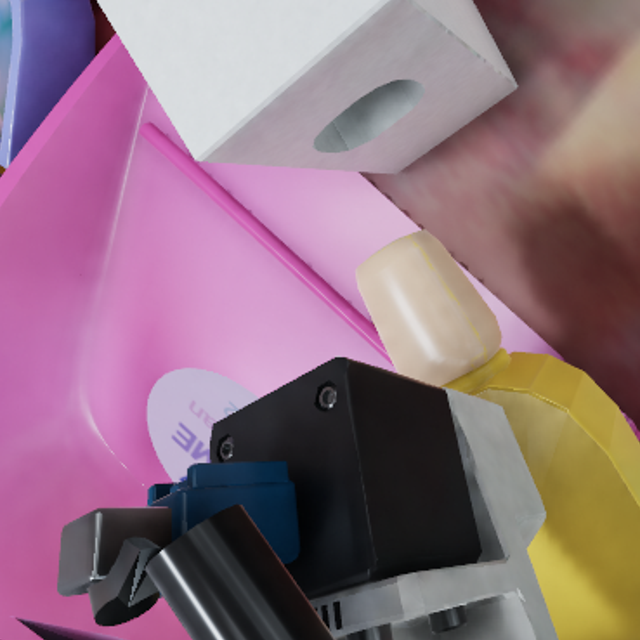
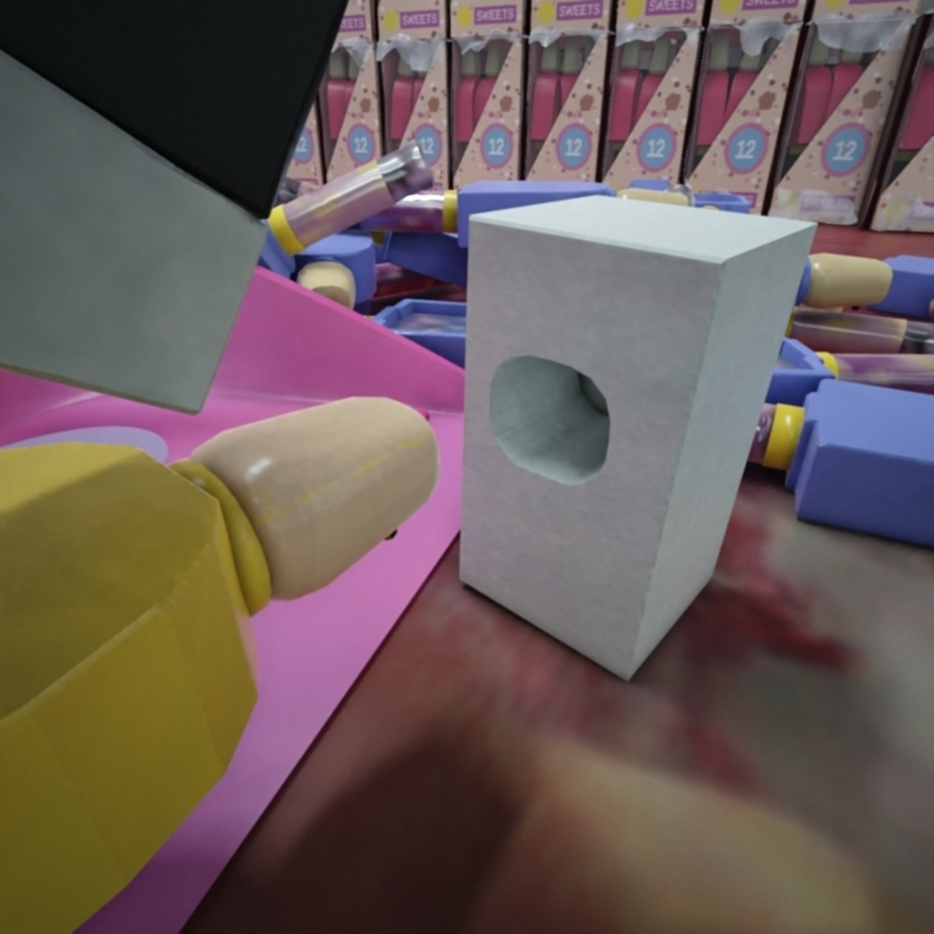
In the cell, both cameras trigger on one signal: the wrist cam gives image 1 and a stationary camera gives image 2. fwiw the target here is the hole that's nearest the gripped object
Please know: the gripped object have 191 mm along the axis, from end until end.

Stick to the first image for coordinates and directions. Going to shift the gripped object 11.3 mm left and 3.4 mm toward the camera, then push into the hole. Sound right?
No. That move goes the wrong way. Move the gripped object 11.3 mm right and 3.4 mm toward the camera. Then slide it straight in.
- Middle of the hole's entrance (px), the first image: [370, 118]
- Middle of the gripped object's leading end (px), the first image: [388, 246]
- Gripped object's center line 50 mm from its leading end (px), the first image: [491, 418]
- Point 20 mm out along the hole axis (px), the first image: [414, 195]
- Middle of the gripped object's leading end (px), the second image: [405, 442]
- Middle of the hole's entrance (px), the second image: [545, 420]
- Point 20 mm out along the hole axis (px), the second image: [479, 457]
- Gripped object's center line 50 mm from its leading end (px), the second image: [117, 588]
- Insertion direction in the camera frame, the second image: [0.66, -0.37, 0.66]
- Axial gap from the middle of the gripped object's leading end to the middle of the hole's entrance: 26.8 mm
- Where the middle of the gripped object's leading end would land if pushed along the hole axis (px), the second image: [498, 397]
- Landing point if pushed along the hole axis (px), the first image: [330, 146]

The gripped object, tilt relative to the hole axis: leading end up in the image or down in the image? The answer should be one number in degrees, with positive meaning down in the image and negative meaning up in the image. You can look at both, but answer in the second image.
-1.2

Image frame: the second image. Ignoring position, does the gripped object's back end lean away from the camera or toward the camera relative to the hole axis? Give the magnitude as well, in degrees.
Away, 0.8°
